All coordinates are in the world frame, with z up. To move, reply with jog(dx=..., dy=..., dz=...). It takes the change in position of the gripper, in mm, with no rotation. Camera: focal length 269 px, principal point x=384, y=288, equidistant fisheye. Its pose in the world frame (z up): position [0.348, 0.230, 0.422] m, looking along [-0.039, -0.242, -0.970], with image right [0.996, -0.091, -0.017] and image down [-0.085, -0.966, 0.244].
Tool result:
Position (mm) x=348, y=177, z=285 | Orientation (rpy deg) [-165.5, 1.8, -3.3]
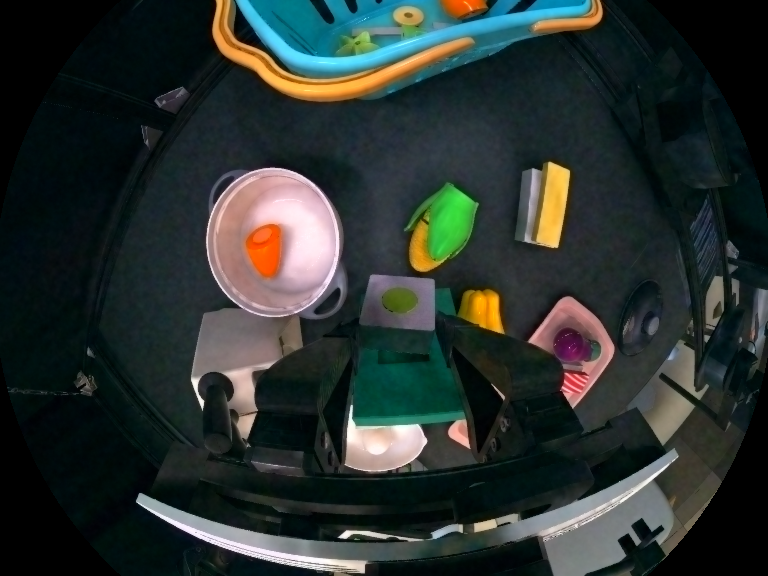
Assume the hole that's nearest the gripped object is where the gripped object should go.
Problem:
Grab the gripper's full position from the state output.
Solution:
x=348, y=177, z=285

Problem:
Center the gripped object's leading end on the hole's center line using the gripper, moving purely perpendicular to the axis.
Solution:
jog(dx=2, dy=7, dz=-13)
